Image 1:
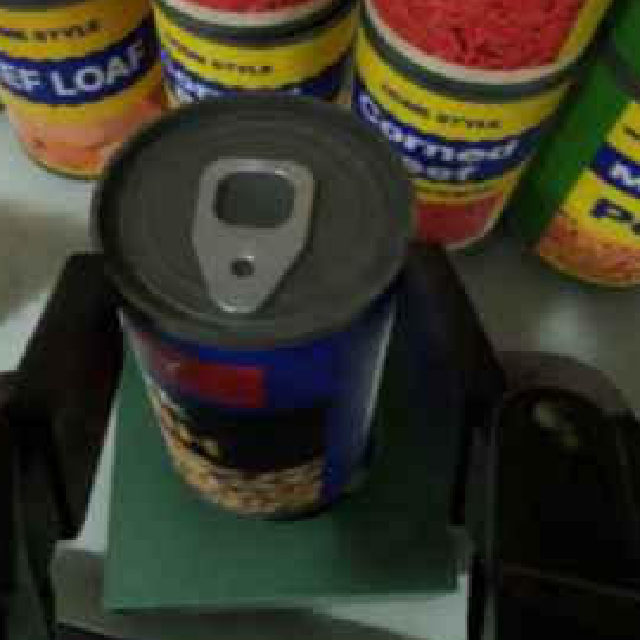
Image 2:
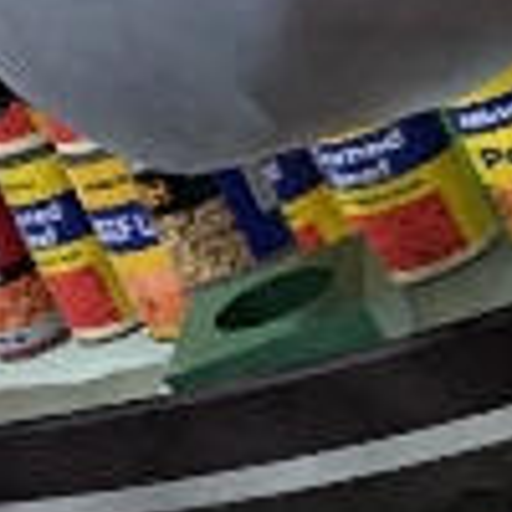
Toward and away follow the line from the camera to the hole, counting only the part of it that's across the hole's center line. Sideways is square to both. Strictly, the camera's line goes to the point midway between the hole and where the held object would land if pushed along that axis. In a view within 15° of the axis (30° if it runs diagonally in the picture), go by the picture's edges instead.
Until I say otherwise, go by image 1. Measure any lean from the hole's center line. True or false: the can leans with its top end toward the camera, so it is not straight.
False
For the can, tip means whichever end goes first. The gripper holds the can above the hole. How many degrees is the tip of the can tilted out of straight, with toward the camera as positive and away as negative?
+7.7°
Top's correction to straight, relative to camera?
7.7° toward the camera.
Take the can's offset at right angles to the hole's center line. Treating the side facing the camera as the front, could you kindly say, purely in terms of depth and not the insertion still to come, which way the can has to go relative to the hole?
Toward the back
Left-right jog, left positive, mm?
-4 mm
